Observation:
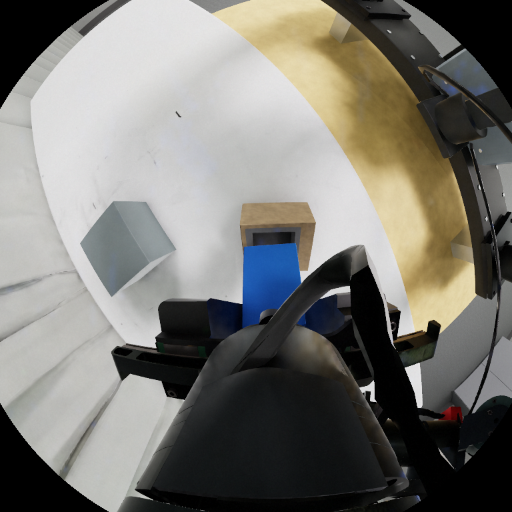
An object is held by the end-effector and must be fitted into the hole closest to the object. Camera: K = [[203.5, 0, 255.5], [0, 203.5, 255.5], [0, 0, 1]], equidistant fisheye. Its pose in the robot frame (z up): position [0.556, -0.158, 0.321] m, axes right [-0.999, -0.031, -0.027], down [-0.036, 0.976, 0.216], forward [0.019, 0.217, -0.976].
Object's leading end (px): [271, 259]
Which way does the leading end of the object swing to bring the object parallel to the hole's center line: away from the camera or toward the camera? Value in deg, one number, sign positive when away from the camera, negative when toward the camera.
13.8
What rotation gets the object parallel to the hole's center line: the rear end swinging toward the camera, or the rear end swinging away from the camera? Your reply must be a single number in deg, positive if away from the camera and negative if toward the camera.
-13.8
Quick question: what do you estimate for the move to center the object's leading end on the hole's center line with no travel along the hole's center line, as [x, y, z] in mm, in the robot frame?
[-4.4, 11.6, -6.9]
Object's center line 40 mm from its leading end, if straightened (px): [273, 293]
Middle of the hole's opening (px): [273, 249]
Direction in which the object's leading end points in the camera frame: [-0.01, -0.83, 0.55]
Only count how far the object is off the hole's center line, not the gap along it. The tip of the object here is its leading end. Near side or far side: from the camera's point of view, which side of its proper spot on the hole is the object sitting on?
Near side
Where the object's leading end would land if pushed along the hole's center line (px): [269, 239]
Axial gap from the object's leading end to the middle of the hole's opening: 29.3 mm
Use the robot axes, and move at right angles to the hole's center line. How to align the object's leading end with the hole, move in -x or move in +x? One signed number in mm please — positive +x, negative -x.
-4.4
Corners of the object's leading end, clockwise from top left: [243, 246], [296, 242], [293, 269], [250, 272]
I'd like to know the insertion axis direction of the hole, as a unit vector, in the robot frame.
[0.03, -0.50, -0.86]
